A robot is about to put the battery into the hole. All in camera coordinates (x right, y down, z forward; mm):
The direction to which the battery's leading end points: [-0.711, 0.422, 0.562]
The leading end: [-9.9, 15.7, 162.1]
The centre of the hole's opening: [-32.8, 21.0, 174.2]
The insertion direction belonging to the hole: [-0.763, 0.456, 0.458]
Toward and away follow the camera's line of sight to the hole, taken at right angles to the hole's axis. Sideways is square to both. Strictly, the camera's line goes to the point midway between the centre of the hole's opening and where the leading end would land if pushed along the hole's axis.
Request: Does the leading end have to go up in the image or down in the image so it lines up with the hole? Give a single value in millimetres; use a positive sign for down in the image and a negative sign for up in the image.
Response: -7.2
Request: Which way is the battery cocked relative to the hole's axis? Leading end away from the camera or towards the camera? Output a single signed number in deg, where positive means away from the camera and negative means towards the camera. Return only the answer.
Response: 7
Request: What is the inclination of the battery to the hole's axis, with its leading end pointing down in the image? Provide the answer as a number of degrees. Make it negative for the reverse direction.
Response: 0
